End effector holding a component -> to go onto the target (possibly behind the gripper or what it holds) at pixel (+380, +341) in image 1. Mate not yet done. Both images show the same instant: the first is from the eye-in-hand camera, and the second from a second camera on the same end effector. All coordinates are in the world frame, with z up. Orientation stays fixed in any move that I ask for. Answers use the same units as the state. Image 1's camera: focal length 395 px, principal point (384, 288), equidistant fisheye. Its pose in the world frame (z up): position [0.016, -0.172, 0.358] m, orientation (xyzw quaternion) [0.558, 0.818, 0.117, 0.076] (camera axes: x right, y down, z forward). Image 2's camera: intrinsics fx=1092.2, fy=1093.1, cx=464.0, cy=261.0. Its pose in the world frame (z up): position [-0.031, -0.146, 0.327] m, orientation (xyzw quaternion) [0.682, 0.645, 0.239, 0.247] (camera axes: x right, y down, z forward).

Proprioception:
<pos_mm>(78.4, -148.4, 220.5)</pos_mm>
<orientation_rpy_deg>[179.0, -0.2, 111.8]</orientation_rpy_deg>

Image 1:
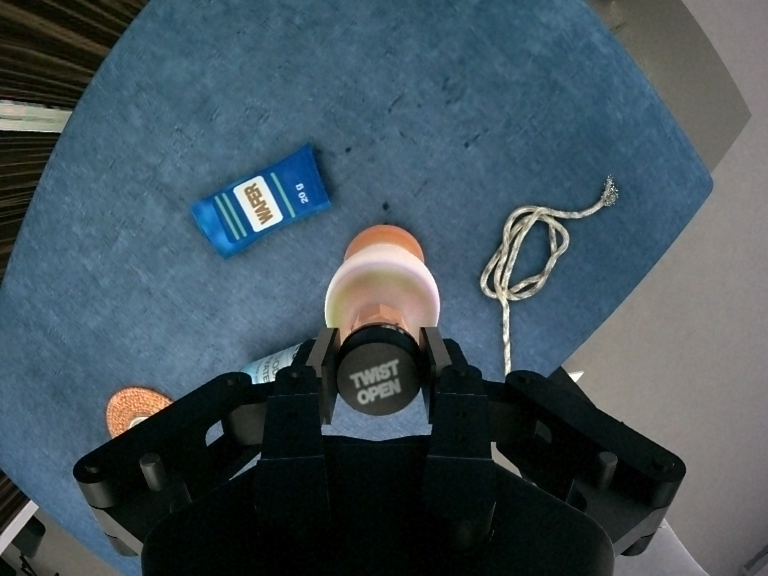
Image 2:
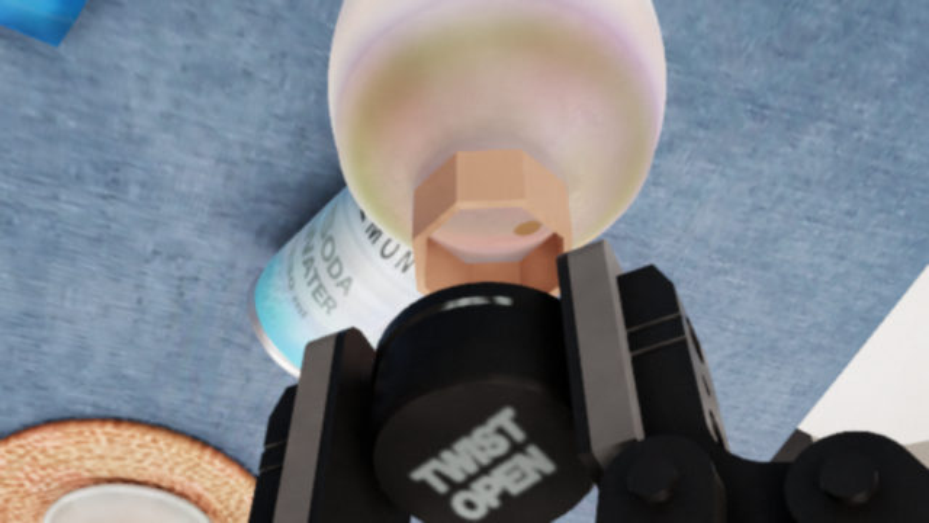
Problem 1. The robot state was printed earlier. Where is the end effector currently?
(78.4, -148.4, 220.5)
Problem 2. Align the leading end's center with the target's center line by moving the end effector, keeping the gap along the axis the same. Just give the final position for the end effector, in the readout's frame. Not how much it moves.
(81.2, -147.3, 220.5)
